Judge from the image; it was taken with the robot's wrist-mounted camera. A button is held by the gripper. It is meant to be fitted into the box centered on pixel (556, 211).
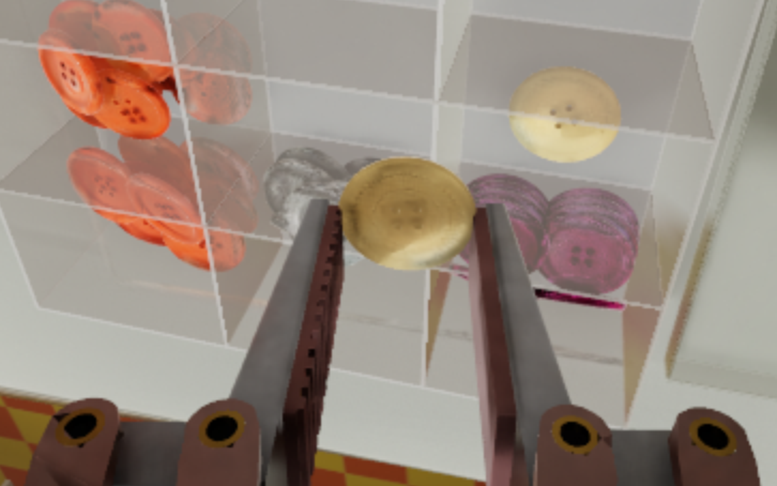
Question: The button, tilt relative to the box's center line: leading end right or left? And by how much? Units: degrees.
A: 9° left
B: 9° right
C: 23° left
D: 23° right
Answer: A
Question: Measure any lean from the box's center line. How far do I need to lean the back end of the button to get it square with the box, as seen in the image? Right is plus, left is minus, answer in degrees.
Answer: -9°
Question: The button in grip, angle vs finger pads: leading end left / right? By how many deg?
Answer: Hard to tell from this view: somewhere between 2° left and 32° right. I'd look again from closer, or from another side.
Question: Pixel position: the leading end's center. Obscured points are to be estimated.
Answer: [407, 210]
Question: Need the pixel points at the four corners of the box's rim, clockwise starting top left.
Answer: [438, 104], [713, 143], [662, 307], [430, 266]
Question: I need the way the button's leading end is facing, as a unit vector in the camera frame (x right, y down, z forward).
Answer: [0.05, -0.49, 0.87]
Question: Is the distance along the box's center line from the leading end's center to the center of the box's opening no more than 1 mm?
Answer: no
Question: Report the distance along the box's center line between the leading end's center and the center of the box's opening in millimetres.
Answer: 7.6 mm
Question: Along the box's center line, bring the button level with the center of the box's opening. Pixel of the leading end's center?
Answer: [415, 189]
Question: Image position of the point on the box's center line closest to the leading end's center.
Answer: [554, 234]
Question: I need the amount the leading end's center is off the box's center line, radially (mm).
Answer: 31.9 mm
